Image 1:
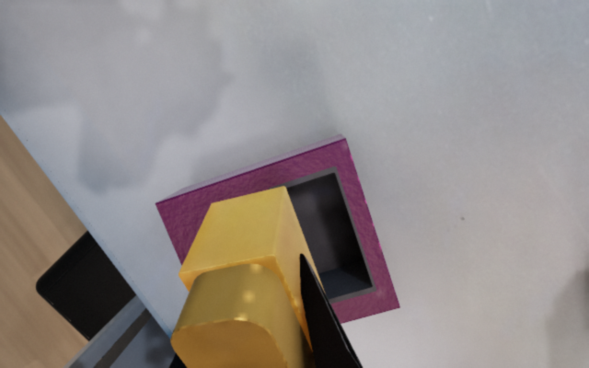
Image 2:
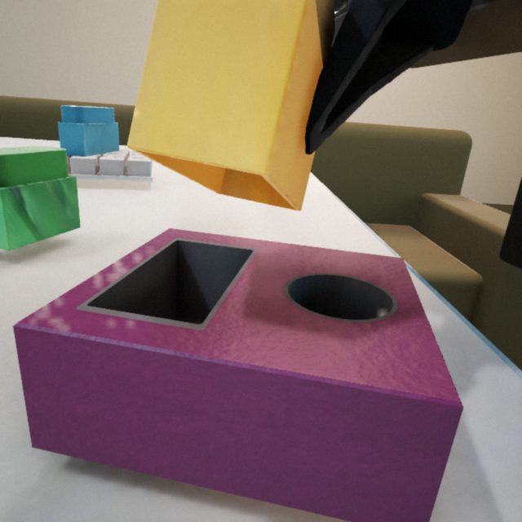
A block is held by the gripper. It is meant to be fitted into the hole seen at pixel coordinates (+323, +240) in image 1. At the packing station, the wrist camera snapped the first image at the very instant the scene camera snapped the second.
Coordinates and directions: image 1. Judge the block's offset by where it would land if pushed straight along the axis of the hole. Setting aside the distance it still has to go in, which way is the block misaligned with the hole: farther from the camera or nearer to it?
Nearer
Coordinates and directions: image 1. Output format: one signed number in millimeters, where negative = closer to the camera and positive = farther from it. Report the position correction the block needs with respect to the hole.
3
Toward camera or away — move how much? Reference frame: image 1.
3 mm away from the camera.
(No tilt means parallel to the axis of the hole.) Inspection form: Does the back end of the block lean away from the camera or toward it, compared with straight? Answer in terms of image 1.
The back end leans 19° away from the camera.
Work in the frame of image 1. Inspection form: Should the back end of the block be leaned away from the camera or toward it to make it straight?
The back end should be leaned 19° toward the camera.
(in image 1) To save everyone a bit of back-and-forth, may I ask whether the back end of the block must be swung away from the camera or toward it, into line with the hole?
Toward
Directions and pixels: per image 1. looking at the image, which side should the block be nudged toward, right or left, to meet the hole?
right
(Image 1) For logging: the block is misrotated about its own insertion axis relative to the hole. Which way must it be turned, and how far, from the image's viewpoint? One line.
counterclockwise 3 degrees
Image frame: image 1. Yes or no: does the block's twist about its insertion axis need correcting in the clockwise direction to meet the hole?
No
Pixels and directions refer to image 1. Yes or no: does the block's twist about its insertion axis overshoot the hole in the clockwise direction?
Yes
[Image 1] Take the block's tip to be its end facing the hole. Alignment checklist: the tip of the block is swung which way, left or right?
left
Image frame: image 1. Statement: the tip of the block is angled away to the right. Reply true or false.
false
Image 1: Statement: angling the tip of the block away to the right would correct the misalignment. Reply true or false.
true
